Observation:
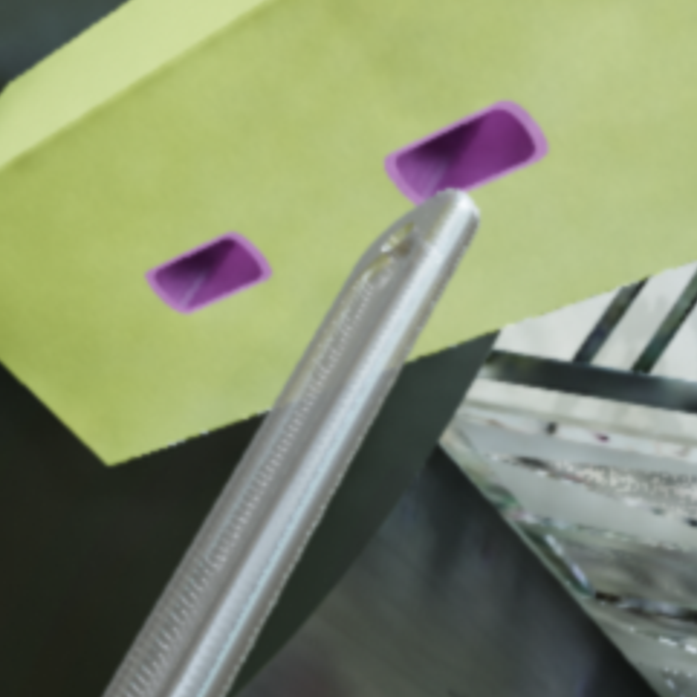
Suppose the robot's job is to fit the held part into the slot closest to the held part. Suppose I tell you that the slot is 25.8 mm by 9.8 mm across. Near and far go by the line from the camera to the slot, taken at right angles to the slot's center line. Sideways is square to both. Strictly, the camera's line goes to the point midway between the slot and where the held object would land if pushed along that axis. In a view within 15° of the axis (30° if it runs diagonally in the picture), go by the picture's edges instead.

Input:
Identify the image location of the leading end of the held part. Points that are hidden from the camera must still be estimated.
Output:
[434, 214]
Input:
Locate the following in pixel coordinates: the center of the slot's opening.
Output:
[463, 156]
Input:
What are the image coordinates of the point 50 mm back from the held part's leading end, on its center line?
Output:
[320, 411]
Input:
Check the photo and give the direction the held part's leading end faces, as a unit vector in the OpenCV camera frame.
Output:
[0.33, -0.69, 0.64]
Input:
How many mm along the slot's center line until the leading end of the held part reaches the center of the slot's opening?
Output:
9.3 mm
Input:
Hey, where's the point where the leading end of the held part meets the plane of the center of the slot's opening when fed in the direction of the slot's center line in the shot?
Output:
[456, 176]
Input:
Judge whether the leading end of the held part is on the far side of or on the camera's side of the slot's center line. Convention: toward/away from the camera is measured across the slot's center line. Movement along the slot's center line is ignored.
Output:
Far side
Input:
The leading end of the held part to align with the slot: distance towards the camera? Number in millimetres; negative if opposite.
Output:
4.4
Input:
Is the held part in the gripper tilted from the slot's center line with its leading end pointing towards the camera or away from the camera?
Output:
Away
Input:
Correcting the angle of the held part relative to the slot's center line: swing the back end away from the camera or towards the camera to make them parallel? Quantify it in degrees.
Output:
Away, 10°
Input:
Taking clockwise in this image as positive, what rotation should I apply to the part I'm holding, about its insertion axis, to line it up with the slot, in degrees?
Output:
+4°
